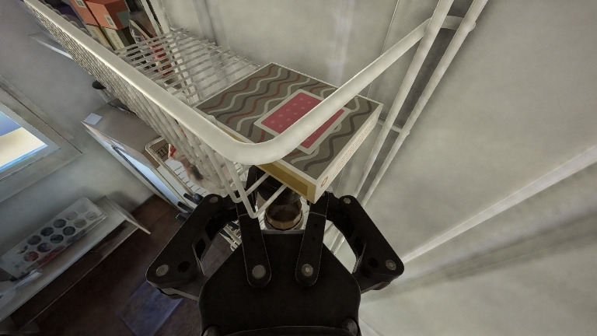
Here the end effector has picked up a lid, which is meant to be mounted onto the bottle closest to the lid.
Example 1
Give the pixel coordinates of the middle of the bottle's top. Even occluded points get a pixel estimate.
(283, 205)

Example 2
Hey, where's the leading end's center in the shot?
(281, 183)

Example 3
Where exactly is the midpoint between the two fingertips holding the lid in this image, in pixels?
(282, 165)

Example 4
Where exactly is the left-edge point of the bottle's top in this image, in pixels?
(264, 207)

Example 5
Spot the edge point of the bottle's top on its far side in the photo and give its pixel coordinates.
(281, 189)

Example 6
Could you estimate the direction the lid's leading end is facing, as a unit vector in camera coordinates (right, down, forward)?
[-0.10, 0.61, 0.78]

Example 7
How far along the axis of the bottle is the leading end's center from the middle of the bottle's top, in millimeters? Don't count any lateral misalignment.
32.9 mm

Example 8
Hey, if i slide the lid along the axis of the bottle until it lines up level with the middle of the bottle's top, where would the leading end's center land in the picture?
(282, 201)

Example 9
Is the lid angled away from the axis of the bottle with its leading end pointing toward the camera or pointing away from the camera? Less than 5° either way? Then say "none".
none

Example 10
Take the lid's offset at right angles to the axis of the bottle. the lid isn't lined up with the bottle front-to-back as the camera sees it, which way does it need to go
forward, toward the camera

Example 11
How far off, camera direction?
5.1 mm too far from the camera.

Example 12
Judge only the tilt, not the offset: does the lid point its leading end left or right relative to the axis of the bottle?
left
